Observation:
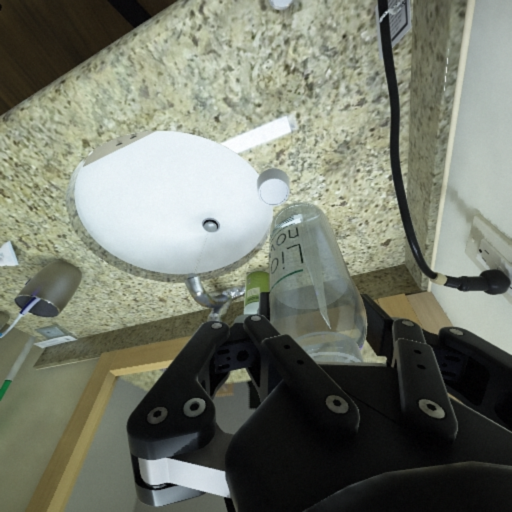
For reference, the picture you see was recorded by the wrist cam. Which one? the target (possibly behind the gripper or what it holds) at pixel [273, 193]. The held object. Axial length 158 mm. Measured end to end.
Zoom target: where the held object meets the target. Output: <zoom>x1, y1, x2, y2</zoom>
<zoom>180, 110, 420, 350</zoom>
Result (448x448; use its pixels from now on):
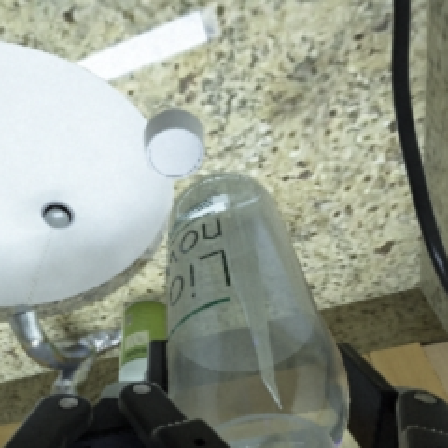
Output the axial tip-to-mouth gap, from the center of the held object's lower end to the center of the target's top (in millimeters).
37 mm
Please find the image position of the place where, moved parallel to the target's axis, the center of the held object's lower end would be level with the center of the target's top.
[214, 180]
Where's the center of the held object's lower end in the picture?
[221, 218]
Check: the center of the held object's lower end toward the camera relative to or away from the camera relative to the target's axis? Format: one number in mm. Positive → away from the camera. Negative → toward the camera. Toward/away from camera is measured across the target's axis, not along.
+21
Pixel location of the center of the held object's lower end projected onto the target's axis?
[177, 191]
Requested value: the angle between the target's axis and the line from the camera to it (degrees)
29°
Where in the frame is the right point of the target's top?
[204, 150]
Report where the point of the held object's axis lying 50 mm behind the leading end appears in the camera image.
[232, 277]
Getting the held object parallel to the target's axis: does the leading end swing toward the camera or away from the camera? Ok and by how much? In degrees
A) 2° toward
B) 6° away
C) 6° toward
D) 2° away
C
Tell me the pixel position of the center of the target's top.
[175, 155]
